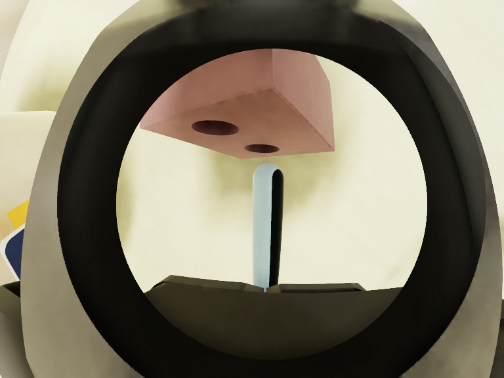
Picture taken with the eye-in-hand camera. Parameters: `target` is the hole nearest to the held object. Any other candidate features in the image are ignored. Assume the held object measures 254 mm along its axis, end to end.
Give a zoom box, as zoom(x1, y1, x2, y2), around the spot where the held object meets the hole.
zoom(150, 130, 330, 310)
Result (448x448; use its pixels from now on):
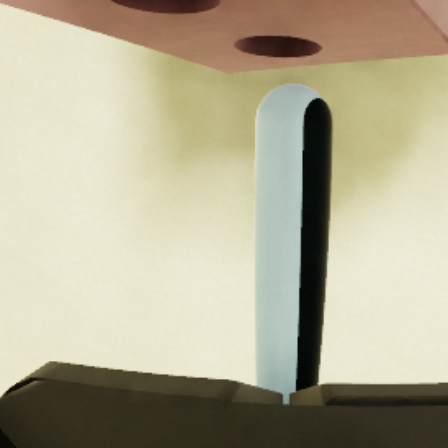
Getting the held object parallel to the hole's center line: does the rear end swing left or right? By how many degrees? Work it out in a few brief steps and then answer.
Leading end at (294, 84)
50 mm back along its center line: (283, 362)
If it were straight, that would be at (287, 357)
The difference has a component of 4.5 px left
At about 5.56 px/mm, that's 4.5 / 5.56 = 0.8 mm
Its rear end leans asin(0.8 / 50) = 1° that way, so its leading end points right
Final answer: right, 1 deg
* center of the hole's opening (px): (278, 47)
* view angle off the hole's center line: 76 deg
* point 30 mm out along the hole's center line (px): (274, 206)
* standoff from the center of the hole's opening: 7.8 mm
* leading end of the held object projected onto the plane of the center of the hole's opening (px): (295, 43)
